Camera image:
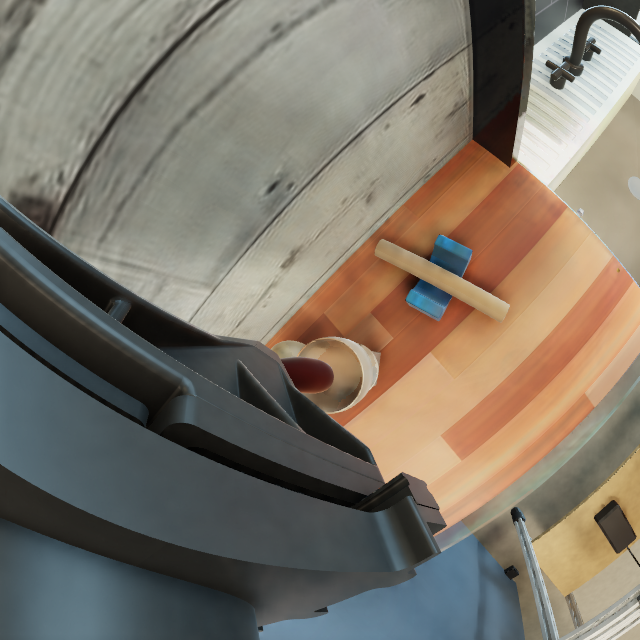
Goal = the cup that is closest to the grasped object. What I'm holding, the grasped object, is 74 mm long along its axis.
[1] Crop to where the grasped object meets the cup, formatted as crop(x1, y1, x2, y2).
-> crop(280, 310, 410, 440)
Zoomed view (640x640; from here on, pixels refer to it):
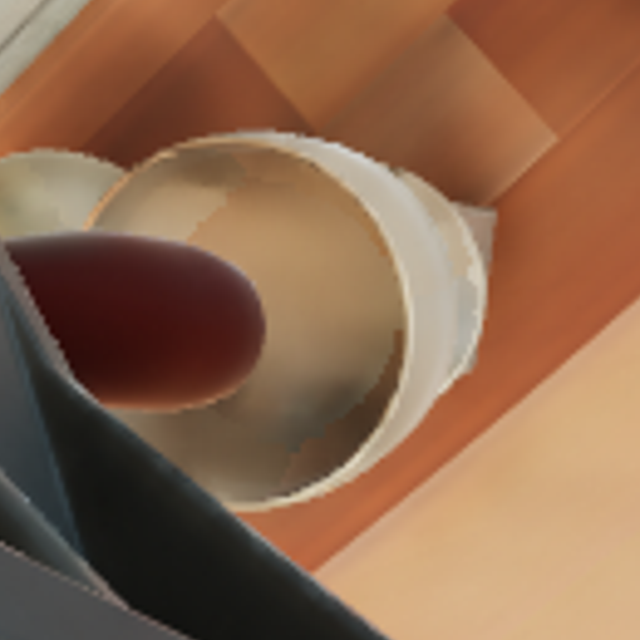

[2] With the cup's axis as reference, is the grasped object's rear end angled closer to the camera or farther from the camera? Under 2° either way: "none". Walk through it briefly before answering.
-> If it were straight, the grasped object would be seen about 23° from end-on
It's seen about 29° from end-on
Its rear end leans 29 - 23 = 6° farther from the camera, so its leading end points closer to the camera
=> farther

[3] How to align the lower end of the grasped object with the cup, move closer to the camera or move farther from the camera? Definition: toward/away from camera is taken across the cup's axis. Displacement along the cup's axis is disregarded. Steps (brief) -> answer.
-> Leading end at [202, 329], cup at [228, 325]
Gap along the axis ≈ 13.7 mm
Pushed straight in, it lands at [244, 319]
Its miss has a component of 17.0 px closer to the camera
Scale that way ≈ 7.56 px/mm
Offset = 17.0 / 7.56 = 2.2 mm
=> farther

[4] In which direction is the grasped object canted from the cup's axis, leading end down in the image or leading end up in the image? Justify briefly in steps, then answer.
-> Leading end at [202, 329]
30 mm back along its center line: [53, 313]
If it were straight, that would be at [87, 356]
The difference has a component of 50.0 px up in the image
At about 10.15 px/mm, that's 50.0 / 10.15 = 4.9 mm
Its rear end leans asin(4.9 / 30) = 9° that way, so its leading end points down in the image
=> down
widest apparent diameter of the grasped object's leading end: 149 px
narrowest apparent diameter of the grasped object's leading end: 130 px
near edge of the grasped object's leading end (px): [268, 312]
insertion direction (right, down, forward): [0.38, 0.07, 0.92]
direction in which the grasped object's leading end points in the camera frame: [0.49, 0.20, 0.85]
